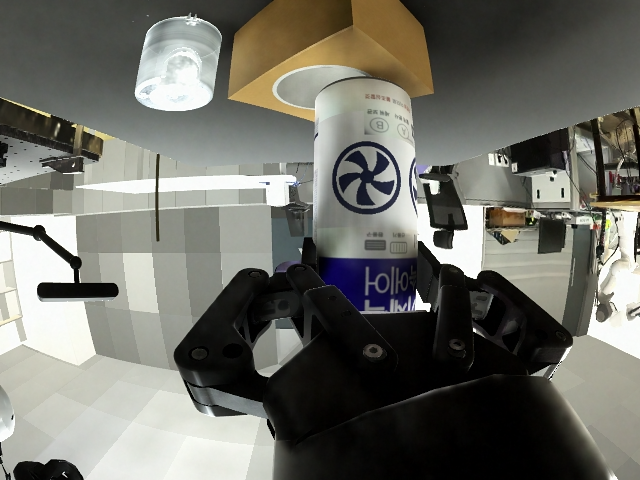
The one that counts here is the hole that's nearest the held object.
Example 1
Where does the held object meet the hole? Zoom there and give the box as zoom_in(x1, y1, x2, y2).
zoom_in(240, 20, 630, 410)
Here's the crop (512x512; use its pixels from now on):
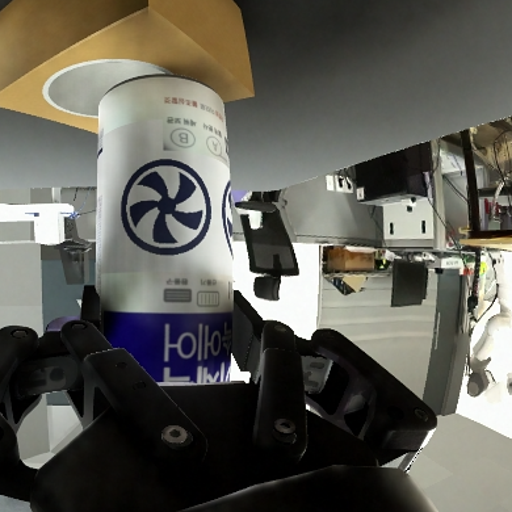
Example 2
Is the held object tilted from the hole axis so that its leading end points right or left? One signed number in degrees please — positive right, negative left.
0.8
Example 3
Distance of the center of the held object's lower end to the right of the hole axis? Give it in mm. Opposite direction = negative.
22.9
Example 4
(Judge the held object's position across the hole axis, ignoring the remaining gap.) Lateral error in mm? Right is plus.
22.9 mm
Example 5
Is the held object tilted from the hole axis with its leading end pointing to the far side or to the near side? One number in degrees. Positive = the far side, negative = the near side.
6.3
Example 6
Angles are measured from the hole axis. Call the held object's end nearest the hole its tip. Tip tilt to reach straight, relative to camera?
6.3° toward the camera.
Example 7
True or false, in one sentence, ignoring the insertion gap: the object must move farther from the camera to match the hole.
False, it must not move farther from the camera.
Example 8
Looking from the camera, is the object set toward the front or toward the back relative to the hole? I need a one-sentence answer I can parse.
It is set toward the back.
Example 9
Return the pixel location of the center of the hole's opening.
(113, 93)
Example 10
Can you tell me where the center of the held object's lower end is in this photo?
(161, 105)
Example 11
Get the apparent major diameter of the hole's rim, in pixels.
131 px
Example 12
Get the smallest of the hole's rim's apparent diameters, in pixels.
55 px
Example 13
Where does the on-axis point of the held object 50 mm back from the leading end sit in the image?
(164, 203)
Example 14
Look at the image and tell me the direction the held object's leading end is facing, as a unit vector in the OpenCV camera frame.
[0.02, -1.00, 0.02]
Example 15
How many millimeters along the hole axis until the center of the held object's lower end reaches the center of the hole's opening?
5.9 mm
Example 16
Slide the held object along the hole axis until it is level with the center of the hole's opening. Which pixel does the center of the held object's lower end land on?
(160, 95)
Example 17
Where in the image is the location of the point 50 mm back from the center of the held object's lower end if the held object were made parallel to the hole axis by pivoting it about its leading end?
(164, 205)
